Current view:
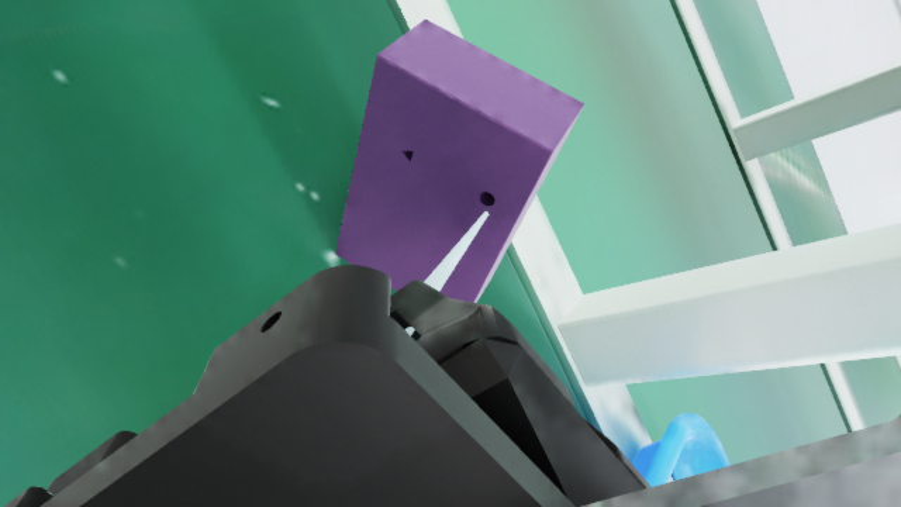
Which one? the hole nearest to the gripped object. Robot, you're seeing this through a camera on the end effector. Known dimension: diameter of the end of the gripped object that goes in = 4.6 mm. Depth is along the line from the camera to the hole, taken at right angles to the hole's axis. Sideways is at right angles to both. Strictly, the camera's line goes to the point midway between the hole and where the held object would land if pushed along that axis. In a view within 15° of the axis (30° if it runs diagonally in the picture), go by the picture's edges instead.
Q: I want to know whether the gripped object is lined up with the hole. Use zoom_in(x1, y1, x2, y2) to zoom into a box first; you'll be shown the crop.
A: zoom_in(400, 130, 570, 300)
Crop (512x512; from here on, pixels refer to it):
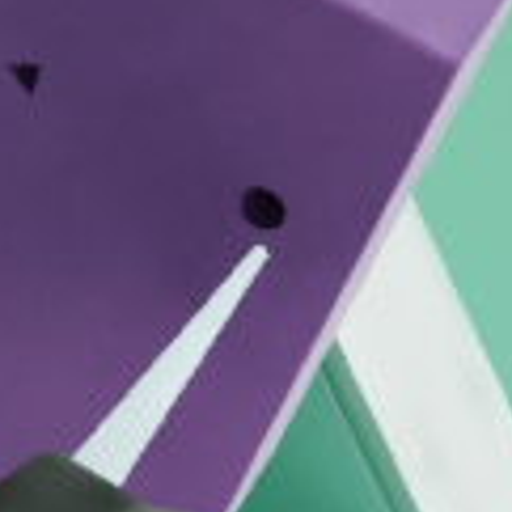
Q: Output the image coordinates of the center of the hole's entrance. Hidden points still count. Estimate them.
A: (262,208)
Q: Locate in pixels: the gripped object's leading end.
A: (261,251)
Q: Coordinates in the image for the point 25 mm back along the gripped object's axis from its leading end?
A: (119,440)
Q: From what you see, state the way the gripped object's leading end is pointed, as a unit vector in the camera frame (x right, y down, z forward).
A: [0.54, -0.72, 0.45]
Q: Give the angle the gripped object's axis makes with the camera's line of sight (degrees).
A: 58°
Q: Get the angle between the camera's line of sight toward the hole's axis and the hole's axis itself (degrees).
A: 41°
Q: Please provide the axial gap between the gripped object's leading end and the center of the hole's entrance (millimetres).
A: 10 mm
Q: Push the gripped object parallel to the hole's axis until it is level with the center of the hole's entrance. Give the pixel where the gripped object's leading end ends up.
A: (301,194)
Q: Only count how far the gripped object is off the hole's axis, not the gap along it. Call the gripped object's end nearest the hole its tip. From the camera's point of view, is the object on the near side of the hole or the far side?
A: The near side.
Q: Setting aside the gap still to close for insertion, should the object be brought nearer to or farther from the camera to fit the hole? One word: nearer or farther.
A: farther
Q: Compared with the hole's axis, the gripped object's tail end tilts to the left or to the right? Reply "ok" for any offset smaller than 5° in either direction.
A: ok
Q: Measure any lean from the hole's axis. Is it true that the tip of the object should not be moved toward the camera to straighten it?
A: Yes
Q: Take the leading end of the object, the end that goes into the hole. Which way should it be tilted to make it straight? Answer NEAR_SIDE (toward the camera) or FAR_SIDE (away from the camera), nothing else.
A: FAR_SIDE
